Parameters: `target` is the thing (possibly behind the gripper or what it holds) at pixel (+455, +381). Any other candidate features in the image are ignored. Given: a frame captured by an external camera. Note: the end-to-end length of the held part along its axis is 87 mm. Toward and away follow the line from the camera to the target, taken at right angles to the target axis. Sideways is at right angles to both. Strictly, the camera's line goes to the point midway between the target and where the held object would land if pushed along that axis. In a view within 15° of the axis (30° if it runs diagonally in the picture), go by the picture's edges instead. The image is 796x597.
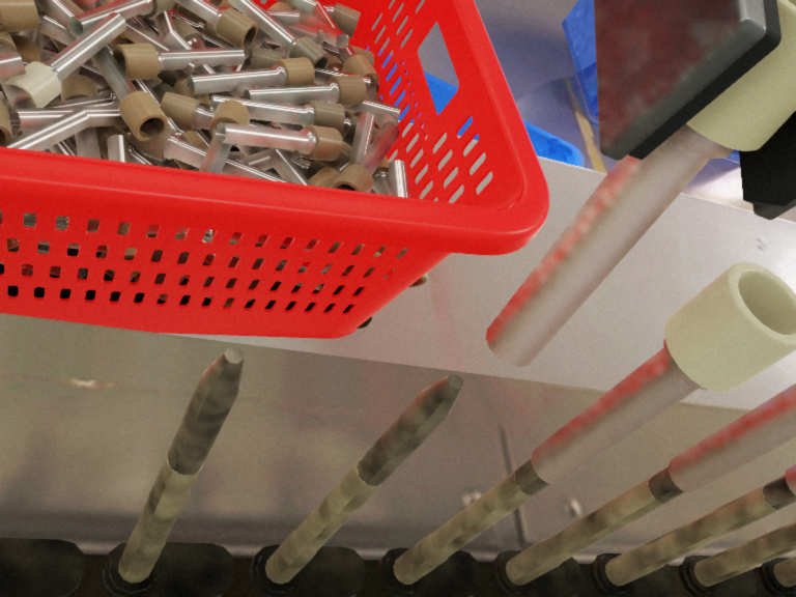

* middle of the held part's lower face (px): (510, 344)
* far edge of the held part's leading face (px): (522, 331)
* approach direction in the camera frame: [-0.39, 0.55, 0.73]
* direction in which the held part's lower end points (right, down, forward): [-0.38, 0.63, 0.68]
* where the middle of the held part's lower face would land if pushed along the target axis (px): (480, 375)
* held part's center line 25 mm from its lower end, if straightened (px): (573, 279)
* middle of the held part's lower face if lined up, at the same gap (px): (485, 350)
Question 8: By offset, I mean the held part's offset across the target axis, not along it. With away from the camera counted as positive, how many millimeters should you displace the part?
-6.6 mm
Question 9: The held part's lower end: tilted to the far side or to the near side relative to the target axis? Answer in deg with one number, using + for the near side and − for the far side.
4
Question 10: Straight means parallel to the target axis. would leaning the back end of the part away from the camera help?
no
